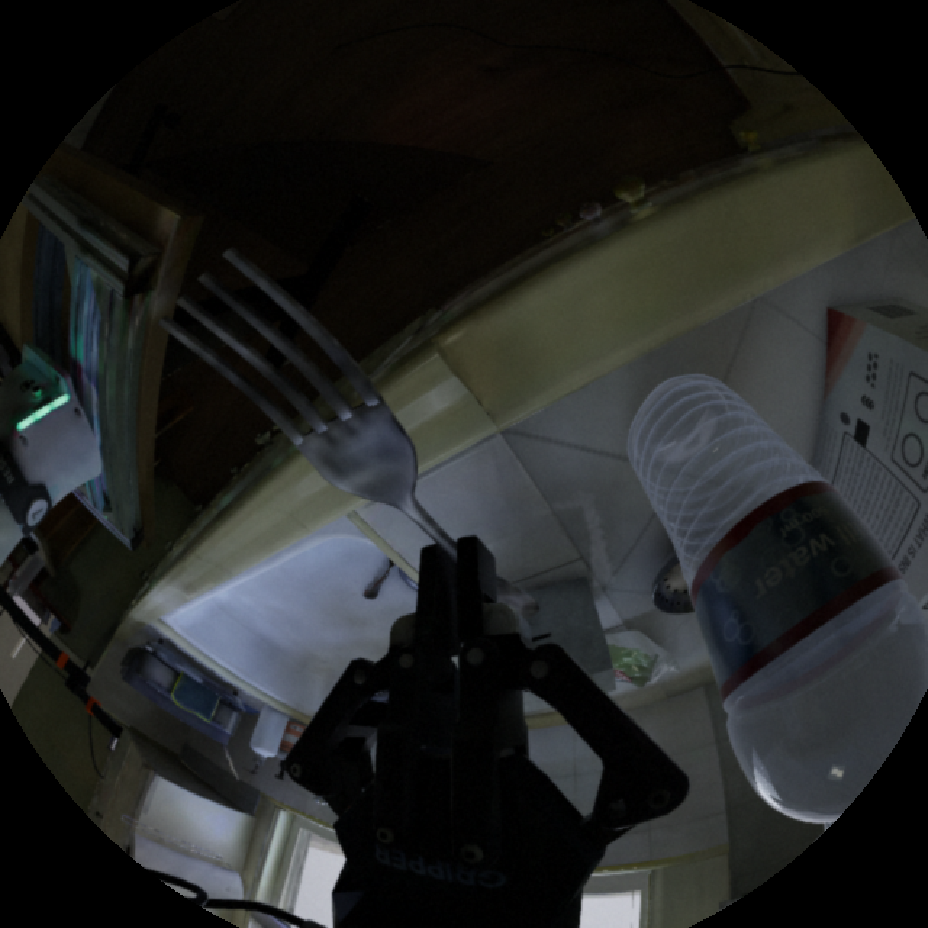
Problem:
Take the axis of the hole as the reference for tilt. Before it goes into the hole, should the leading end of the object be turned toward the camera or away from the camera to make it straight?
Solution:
toward
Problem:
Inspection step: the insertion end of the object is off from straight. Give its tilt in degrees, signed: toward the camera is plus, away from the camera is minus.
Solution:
-13.1°
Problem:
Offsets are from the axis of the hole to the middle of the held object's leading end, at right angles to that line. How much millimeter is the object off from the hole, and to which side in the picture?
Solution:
4.4 mm to the right
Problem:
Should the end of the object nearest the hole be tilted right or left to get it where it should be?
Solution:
left
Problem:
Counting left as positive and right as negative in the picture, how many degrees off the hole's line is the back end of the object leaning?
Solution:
7.9°
